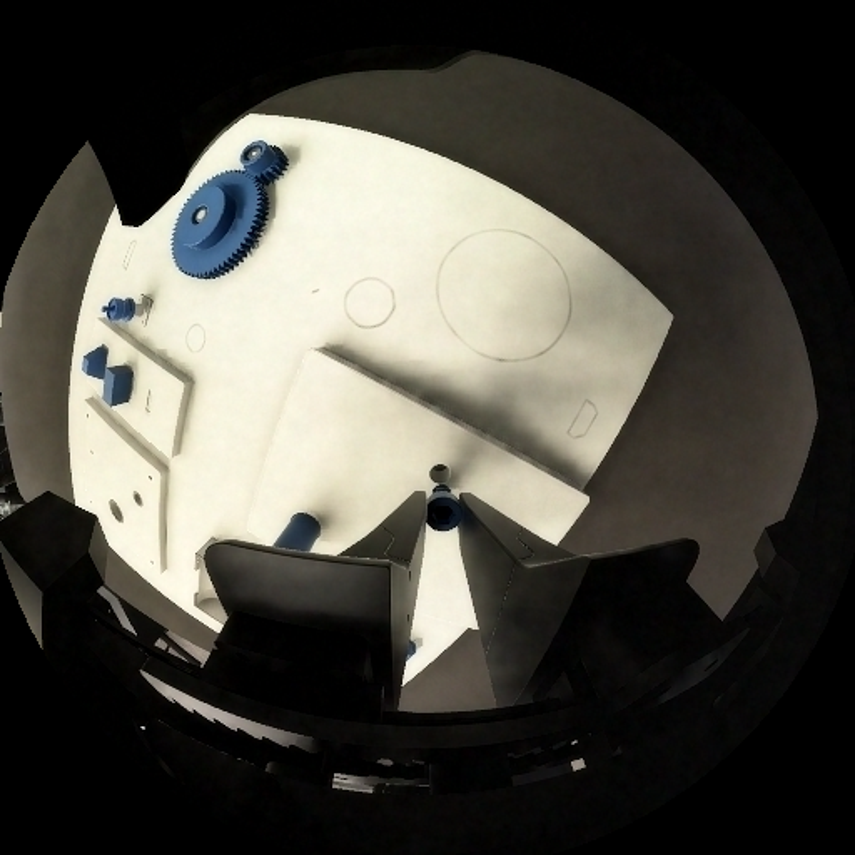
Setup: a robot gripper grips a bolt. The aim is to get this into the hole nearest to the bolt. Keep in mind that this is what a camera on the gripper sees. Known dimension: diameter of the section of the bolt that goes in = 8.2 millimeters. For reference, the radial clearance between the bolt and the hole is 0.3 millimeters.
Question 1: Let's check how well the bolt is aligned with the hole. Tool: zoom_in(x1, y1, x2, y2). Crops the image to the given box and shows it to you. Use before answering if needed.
zoom_in(340, 420, 510, 590)
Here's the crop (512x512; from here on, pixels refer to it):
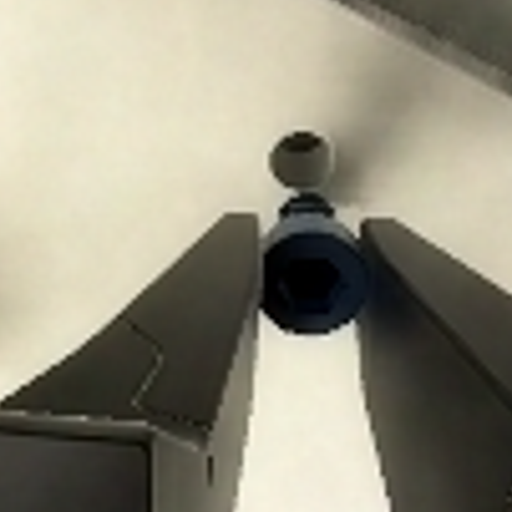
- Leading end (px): [306, 219]
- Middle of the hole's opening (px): [301, 162]
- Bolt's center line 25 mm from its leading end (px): [310, 276]
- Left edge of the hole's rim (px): [270, 164]
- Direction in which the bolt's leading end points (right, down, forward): [0.02, -0.05, 1.00]
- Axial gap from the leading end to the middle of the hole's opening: 5.2 mm
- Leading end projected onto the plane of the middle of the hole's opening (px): [304, 203]
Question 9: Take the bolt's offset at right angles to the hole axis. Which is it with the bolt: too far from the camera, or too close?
Too far from the camera, 6.6 mm.
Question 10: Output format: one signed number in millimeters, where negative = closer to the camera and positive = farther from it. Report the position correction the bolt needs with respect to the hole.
-6.6
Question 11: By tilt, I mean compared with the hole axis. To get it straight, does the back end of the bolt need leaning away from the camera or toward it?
Away from the camera
